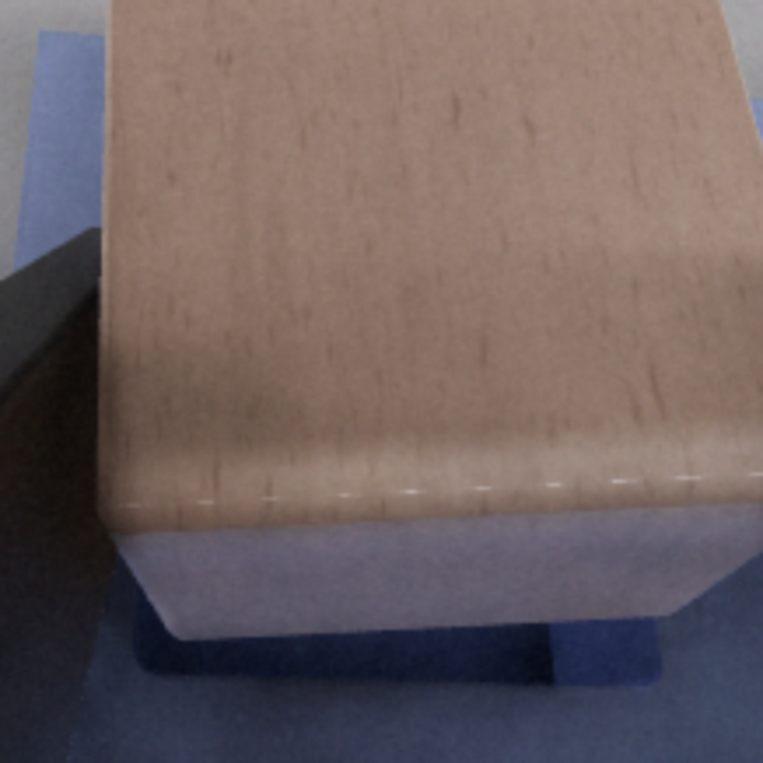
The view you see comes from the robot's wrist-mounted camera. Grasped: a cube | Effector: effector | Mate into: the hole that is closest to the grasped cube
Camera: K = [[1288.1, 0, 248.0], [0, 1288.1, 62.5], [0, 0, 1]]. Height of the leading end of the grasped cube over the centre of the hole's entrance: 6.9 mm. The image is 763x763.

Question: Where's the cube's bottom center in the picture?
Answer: [396, 373]

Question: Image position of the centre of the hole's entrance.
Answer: [393, 402]

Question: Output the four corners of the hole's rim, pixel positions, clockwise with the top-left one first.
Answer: [158, 154], [595, 192], [665, 688], [132, 673]

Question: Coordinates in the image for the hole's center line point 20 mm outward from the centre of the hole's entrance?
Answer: [452, 337]

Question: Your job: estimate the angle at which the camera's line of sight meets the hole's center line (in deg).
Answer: 23

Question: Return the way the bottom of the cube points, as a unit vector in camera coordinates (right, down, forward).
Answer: [0.04, 0.53, 0.85]

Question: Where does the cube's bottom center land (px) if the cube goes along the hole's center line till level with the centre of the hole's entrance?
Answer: [378, 394]

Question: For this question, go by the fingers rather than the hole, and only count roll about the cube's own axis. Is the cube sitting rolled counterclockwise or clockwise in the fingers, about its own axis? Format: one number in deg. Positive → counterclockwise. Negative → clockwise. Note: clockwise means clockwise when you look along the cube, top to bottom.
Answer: 2

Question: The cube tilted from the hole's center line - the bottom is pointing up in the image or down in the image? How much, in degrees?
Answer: 1° down

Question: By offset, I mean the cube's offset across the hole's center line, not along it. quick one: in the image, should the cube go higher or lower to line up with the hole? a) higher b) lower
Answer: b

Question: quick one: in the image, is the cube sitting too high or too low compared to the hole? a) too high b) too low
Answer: a

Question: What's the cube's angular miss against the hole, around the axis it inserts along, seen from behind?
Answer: 3 degrees counterclockwise

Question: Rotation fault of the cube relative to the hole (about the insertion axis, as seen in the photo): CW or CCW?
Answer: CCW

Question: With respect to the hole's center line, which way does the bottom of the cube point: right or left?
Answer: right

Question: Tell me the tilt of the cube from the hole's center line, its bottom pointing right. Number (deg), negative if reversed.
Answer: 12
